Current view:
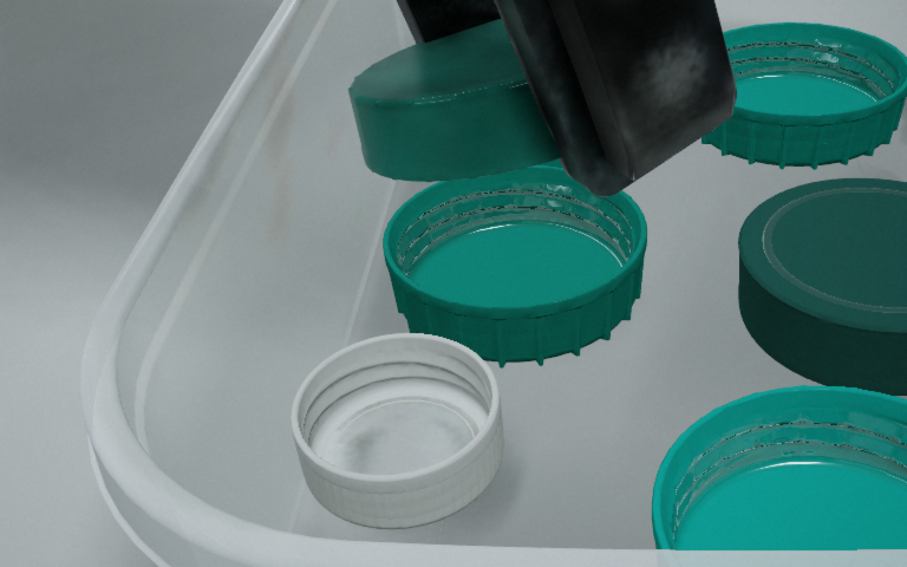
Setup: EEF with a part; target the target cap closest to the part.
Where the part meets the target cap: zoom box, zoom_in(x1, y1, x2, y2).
zoom_in(120, 0, 680, 560)
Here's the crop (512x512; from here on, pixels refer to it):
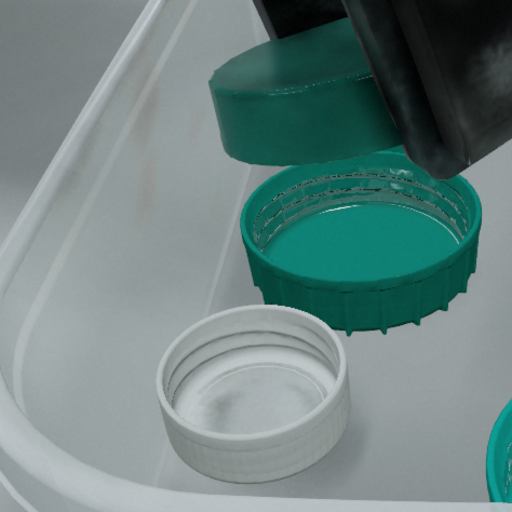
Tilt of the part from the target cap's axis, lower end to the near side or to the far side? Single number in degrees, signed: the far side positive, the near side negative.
-11
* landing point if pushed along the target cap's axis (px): (366, 234)
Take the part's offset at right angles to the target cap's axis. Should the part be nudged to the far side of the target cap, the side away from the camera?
Yes
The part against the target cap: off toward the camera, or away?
toward the camera
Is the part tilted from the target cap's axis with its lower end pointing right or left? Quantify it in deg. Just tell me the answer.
8 degrees right
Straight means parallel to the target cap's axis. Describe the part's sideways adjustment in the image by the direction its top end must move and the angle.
Right, 8°
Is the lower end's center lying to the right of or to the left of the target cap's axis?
right
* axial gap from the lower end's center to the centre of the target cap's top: 22.3 mm
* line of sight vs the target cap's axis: 57 degrees
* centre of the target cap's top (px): (359, 208)
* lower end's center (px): (357, 112)
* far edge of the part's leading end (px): (358, 76)
